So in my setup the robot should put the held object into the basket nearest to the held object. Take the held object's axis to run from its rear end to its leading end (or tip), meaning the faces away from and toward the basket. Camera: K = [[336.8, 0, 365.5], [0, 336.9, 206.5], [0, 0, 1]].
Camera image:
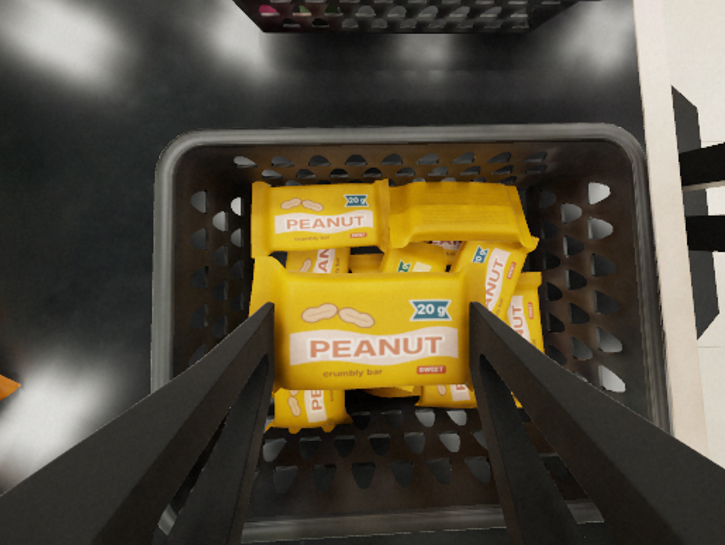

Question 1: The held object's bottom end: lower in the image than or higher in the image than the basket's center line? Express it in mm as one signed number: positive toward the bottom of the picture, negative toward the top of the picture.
-5.1
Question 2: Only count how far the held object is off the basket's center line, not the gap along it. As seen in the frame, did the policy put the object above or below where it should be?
Above
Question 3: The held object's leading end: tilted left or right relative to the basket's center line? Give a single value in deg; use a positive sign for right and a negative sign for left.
-1
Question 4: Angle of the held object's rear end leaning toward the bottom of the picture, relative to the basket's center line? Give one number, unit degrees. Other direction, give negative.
7
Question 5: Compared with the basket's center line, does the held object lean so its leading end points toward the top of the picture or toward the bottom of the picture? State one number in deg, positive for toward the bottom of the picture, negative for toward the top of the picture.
-7
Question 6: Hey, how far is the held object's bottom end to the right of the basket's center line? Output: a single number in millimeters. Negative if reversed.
-17.2
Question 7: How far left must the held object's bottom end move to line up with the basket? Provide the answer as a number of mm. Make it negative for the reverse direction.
-17.2
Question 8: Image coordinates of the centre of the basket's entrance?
(413,321)
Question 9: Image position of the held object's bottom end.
(371,321)
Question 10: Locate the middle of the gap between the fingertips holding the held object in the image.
(372,316)
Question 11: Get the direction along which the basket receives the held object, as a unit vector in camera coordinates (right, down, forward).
[-0.04, 0.08, 1.00]
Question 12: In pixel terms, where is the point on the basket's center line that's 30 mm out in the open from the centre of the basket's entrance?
(430,347)
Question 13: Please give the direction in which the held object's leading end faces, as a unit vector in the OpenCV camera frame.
[-0.05, -0.04, 1.00]
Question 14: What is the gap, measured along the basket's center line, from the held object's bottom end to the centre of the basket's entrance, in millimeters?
19.8 mm
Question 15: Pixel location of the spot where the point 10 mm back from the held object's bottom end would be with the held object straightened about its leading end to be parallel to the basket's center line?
(373,330)
